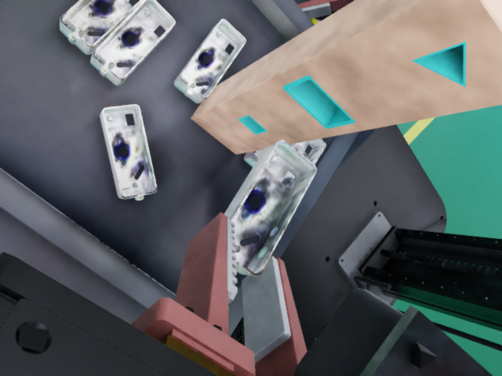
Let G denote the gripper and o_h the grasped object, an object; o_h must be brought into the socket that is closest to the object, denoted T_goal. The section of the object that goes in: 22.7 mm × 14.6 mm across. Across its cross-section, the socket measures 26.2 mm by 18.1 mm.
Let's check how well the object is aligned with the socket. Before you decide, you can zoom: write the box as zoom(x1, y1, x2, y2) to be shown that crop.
zoom(170, 30, 410, 270)
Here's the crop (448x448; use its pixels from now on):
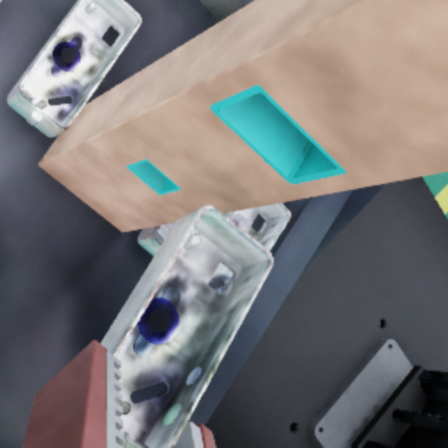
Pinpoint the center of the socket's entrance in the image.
(276, 139)
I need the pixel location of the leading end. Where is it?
(230, 232)
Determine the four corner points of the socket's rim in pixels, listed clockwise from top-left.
(216, 110), (260, 92), (338, 168), (289, 179)
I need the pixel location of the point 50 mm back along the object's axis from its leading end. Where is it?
(128, 406)
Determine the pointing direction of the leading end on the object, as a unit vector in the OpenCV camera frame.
[0.49, -0.80, 0.34]
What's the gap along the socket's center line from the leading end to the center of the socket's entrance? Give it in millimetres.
20.2 mm
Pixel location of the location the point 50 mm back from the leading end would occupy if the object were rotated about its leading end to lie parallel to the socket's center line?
(125, 408)
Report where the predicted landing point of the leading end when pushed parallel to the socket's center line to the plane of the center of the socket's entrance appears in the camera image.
(268, 168)
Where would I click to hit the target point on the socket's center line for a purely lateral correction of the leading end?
(235, 207)
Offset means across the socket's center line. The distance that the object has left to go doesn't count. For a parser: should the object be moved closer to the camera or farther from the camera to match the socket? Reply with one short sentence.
It should be moved closer to the camera.
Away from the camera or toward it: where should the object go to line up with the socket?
Toward it
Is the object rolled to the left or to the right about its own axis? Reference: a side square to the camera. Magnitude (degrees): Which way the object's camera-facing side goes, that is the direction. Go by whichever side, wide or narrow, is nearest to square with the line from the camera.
Right, 19°
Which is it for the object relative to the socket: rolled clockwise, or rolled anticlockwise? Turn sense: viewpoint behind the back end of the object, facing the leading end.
Anticlockwise
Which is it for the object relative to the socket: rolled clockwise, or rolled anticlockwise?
Anticlockwise
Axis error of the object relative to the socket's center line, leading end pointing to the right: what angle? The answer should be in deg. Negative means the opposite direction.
0
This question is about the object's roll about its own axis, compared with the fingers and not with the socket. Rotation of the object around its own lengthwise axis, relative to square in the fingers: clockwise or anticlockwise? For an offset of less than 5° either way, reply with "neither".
Anticlockwise
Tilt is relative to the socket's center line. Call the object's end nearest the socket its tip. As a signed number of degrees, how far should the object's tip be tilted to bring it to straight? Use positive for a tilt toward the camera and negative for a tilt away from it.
+5°
